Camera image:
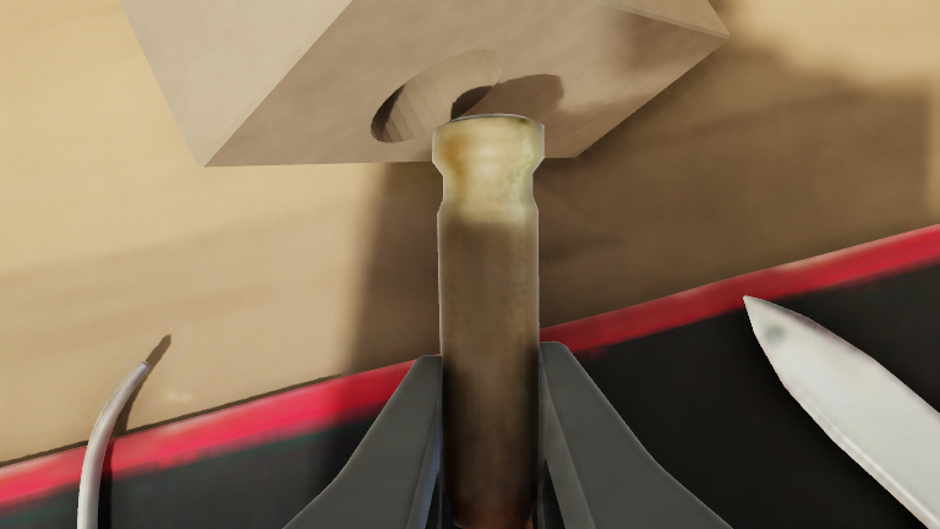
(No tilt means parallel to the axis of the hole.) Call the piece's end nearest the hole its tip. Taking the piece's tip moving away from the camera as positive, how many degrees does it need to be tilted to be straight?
8°

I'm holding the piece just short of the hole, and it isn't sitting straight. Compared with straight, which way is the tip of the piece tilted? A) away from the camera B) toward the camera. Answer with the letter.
B

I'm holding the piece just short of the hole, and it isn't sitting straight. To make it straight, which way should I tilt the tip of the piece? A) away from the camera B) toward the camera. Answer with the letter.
A

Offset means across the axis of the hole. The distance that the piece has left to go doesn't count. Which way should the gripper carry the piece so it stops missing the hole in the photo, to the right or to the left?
It should carry it to the left.

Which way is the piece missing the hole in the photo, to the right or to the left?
It's missing it to the right.

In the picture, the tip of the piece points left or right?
right

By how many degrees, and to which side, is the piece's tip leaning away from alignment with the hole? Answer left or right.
26 degrees, right
